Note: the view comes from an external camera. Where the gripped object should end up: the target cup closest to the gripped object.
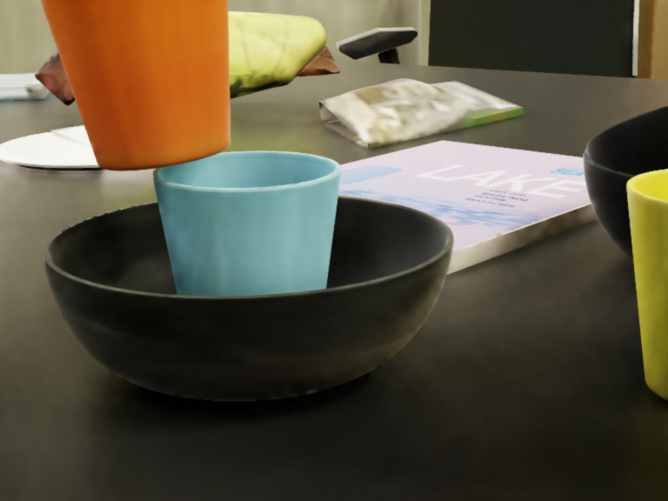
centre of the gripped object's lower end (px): (165, 156)
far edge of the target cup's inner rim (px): (243, 151)
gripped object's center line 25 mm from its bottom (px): (154, 96)
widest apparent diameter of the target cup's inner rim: 176 px
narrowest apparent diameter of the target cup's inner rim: 35 px
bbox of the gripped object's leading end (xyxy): [98, 142, 230, 172]
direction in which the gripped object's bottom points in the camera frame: [0.14, 0.96, 0.26]
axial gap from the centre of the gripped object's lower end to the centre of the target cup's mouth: 5.9 mm
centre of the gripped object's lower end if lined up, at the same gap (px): (246, 154)
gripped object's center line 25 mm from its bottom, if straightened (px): (161, 95)
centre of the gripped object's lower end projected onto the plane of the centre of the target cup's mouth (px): (166, 170)
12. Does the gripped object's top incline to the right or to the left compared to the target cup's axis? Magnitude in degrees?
6.7 degrees left
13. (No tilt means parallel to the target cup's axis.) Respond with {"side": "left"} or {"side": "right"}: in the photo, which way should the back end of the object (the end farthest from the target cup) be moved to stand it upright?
{"side": "right"}
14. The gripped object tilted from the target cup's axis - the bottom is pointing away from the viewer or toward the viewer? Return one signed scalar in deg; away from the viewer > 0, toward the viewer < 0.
-1.2
